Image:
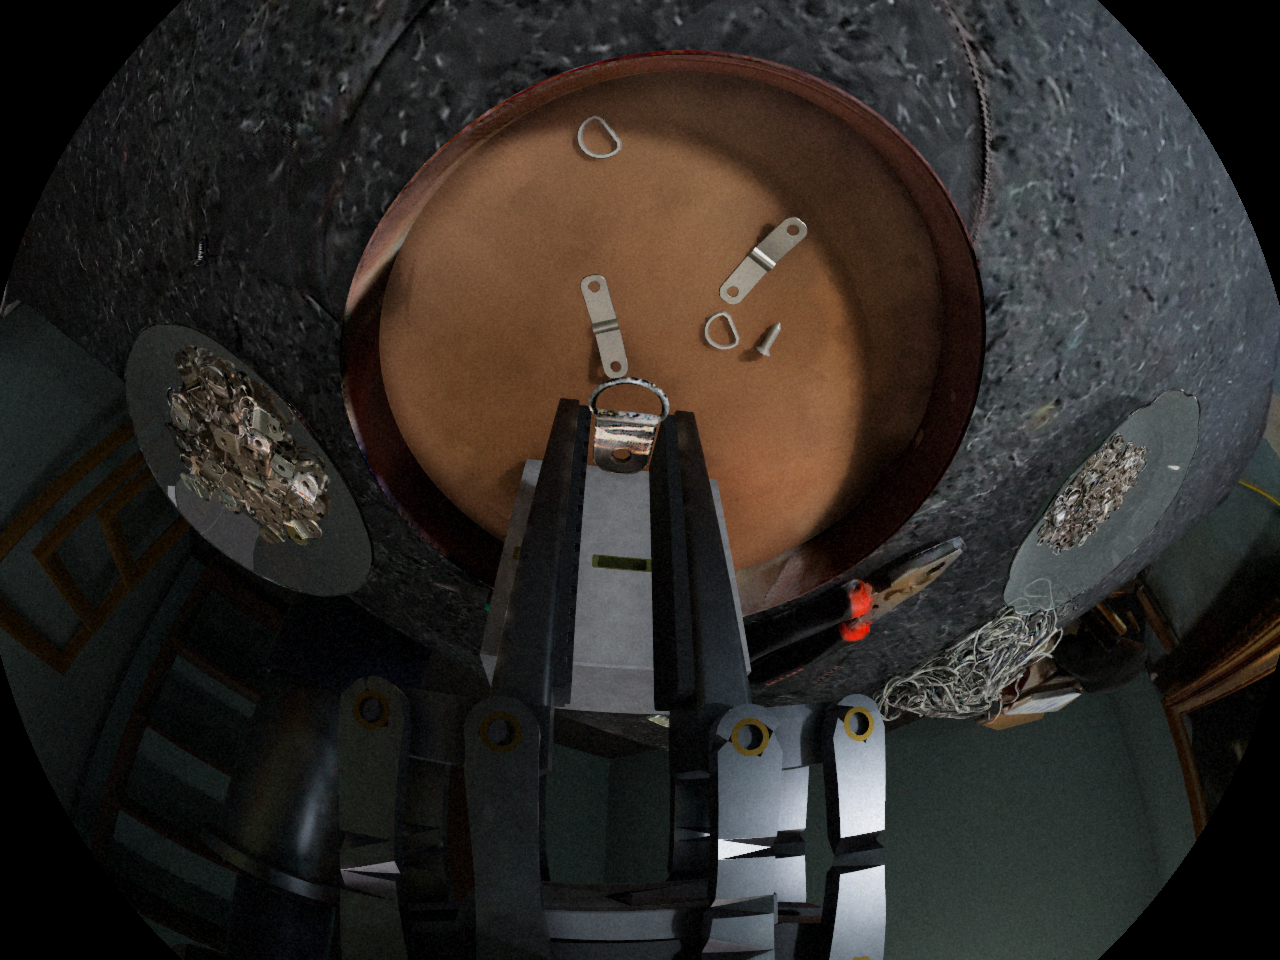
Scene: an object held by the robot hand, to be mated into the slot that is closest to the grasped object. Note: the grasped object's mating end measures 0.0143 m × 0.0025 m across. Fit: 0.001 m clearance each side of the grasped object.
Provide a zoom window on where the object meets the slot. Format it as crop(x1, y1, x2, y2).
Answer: crop(400, 300, 740, 640)
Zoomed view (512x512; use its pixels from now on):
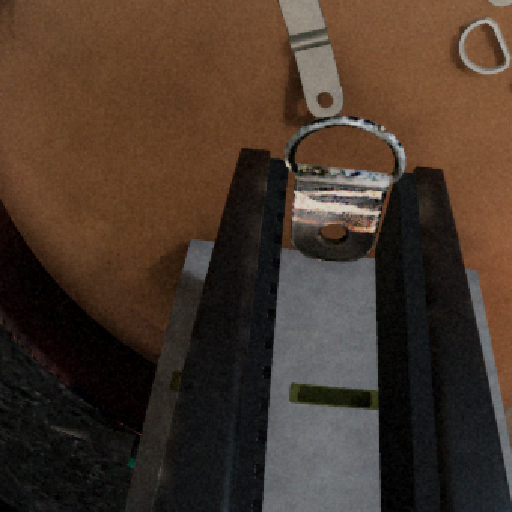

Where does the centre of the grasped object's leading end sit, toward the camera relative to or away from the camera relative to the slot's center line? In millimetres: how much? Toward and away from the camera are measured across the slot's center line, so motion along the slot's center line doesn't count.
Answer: toward, 3.9 mm

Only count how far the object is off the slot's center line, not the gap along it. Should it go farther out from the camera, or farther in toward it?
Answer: Farther out from the camera, 3.9 mm.

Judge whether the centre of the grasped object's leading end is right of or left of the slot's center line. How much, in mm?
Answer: left, 5.5 mm

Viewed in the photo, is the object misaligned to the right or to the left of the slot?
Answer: Left

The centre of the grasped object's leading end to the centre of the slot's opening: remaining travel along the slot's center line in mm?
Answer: 41.8 mm

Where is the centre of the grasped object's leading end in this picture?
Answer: (329, 260)

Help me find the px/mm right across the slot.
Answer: 4.6

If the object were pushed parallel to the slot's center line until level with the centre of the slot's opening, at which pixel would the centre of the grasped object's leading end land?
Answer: (307, 406)

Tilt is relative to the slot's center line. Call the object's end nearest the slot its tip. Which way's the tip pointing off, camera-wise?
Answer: Away from the camera.

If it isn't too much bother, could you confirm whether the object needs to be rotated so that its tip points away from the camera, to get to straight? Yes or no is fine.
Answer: No

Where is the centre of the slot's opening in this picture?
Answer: (334, 396)

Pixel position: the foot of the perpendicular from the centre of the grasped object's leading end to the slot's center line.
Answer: (362, 251)

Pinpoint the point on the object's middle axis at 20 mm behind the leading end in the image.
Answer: (342, 172)

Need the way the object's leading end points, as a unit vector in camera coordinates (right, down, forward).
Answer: [-0.14, 0.66, 0.74]

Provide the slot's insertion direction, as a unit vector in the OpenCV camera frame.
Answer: [-0.14, 0.74, 0.65]
